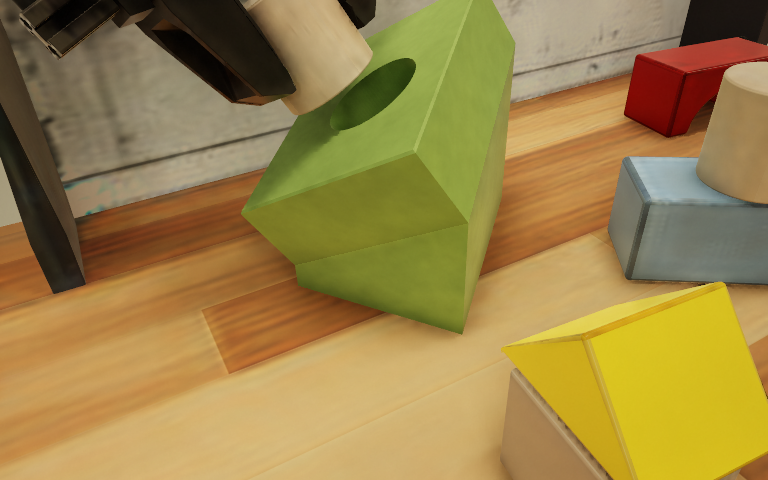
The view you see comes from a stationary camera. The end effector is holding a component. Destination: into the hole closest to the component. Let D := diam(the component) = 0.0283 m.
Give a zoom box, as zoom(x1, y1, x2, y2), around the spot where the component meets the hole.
zoom(230, 0, 470, 240)
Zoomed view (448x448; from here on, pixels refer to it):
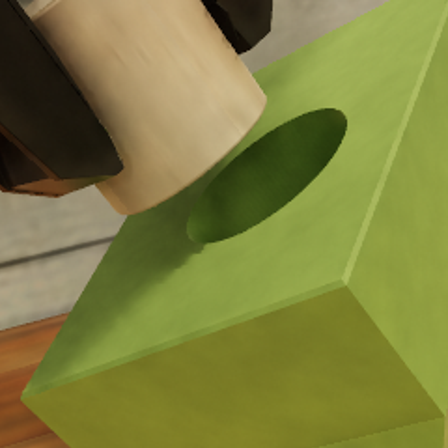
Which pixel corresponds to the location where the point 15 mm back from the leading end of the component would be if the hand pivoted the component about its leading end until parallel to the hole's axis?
[127, 74]
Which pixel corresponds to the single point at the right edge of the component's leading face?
[266, 97]
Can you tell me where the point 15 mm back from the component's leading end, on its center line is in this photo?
[128, 71]
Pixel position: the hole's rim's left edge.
[188, 236]
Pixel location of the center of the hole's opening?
[264, 174]
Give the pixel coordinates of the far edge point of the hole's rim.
[243, 150]
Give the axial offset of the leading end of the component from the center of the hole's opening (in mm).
7.6 mm
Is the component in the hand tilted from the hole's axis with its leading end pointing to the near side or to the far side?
Near side
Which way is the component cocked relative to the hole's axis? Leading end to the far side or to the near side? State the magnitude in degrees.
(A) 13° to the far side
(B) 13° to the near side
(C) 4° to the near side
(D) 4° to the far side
C
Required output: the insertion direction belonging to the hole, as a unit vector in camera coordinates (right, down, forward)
[0.57, 0.63, 0.53]
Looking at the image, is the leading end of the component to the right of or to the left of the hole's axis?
Left
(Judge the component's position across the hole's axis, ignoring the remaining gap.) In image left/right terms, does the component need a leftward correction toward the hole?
No
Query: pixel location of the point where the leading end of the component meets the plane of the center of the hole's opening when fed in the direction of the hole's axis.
[221, 193]
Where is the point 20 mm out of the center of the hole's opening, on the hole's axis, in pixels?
[181, 64]
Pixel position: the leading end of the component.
[191, 155]
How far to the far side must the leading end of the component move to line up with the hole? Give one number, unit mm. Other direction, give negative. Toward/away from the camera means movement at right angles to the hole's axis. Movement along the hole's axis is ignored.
-5.4
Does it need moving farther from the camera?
No.
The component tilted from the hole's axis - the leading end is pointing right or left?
Left
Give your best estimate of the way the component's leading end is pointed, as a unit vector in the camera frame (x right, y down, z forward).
[0.56, 0.68, 0.47]
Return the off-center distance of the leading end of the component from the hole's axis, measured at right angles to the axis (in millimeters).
8.8 mm
